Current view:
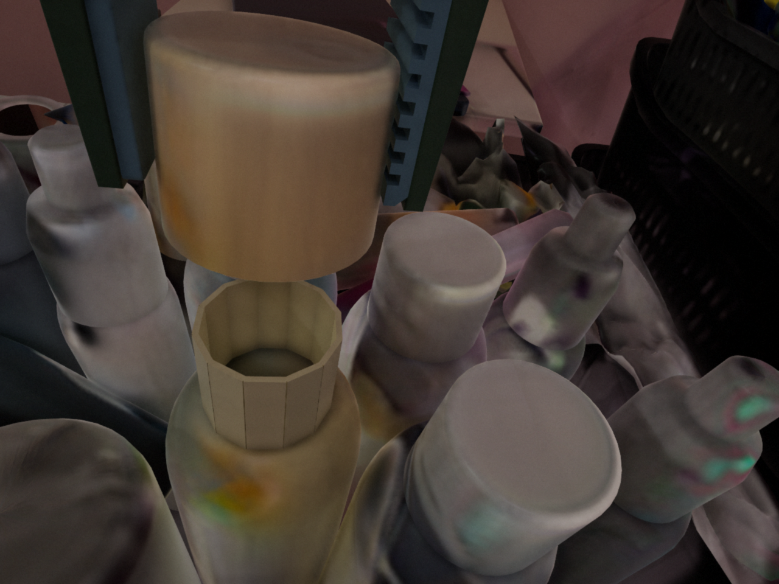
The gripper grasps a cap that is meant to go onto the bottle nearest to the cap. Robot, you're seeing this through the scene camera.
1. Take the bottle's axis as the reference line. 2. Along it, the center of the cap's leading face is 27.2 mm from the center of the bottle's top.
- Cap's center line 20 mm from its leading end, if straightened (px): (275, 123)
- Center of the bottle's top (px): (270, 322)

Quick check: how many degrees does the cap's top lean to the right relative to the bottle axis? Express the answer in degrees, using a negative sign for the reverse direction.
0
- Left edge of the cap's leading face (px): (163, 215)
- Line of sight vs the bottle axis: 42°

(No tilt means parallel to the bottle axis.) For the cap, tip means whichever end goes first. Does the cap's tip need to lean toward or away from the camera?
It needs to lean away from the camera.

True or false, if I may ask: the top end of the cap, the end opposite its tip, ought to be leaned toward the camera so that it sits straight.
True
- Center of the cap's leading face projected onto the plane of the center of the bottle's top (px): (271, 315)
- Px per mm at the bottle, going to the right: 4.5
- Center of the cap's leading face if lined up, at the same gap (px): (272, 227)
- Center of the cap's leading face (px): (273, 221)

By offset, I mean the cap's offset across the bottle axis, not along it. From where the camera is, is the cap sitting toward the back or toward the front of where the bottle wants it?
back

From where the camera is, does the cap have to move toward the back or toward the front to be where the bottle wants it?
front
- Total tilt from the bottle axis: 5°
